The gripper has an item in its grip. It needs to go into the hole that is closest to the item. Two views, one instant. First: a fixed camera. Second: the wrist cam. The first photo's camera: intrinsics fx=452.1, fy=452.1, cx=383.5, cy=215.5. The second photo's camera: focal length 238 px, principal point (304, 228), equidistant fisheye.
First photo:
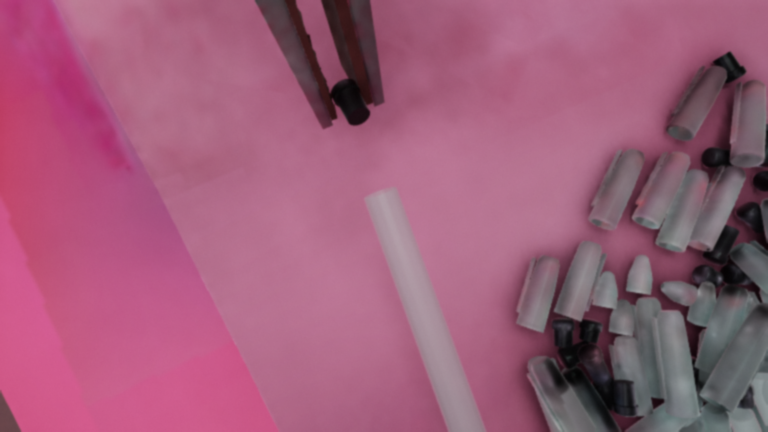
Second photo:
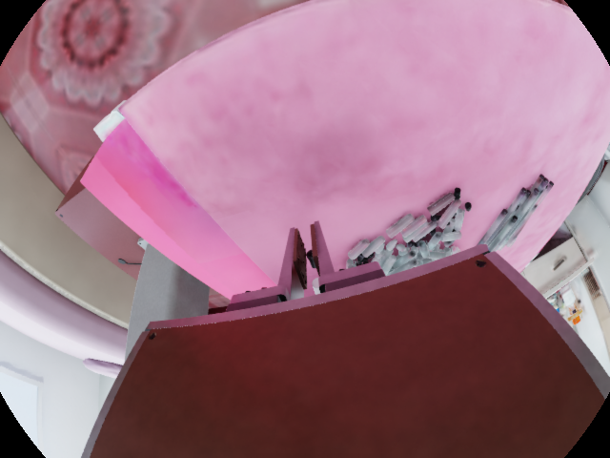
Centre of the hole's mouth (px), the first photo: (380, 192)
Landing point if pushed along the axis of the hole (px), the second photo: (319, 279)
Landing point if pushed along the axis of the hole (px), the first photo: (386, 191)
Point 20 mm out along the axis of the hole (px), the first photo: (355, 126)
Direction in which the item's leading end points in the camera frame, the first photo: [0.42, 0.80, -0.43]
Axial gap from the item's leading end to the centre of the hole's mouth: 23.1 mm
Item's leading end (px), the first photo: (358, 116)
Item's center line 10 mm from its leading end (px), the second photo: (312, 254)

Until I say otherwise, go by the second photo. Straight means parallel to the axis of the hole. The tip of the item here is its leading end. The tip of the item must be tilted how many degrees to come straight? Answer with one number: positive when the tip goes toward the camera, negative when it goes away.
-22°

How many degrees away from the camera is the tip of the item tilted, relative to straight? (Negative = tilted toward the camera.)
-22°
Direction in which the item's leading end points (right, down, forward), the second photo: [0.30, 0.84, 0.46]

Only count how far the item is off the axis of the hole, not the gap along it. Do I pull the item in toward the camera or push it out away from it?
Pull it in toward the camera, 2.7 mm.

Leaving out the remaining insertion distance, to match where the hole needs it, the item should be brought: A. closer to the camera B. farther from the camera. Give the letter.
A
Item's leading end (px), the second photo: (316, 265)
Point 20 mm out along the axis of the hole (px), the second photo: (314, 271)
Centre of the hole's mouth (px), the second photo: (318, 283)
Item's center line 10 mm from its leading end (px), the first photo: (345, 93)

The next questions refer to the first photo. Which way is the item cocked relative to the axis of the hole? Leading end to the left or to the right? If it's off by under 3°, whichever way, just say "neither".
Right
